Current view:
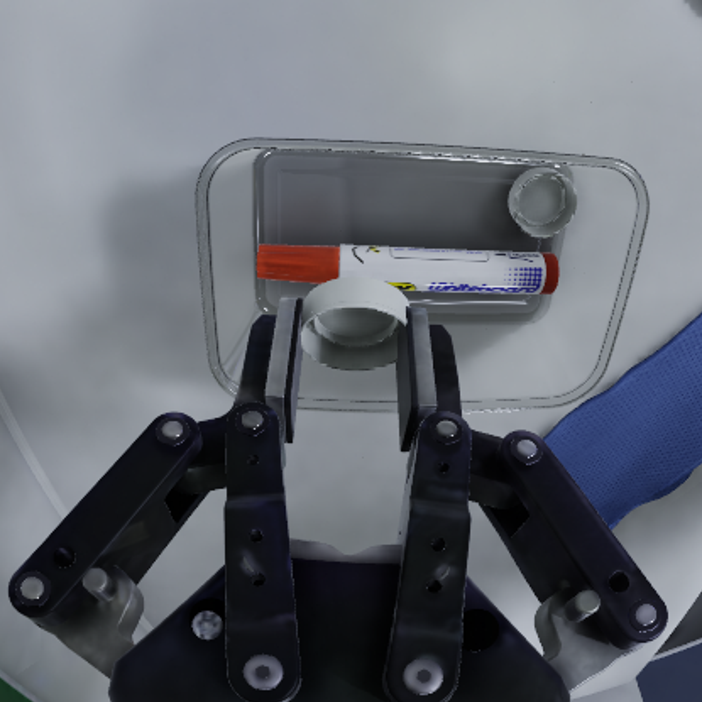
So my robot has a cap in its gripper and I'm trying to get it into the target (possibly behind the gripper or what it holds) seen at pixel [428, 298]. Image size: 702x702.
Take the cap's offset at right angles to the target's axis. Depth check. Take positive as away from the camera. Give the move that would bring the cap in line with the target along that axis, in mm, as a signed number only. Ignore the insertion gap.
+18.2
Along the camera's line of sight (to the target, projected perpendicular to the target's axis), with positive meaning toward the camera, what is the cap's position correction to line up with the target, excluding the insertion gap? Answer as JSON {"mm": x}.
{"mm": -18.2}
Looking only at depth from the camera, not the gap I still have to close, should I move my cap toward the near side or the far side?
Toward the far side.
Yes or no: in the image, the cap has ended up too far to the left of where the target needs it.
Yes
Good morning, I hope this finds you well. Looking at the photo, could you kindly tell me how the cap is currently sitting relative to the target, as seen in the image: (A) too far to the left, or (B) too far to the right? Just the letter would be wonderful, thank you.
A
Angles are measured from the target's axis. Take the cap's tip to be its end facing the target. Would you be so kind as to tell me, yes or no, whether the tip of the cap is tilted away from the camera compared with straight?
No
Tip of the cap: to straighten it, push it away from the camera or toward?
Away
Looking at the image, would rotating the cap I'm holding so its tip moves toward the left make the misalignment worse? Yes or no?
No
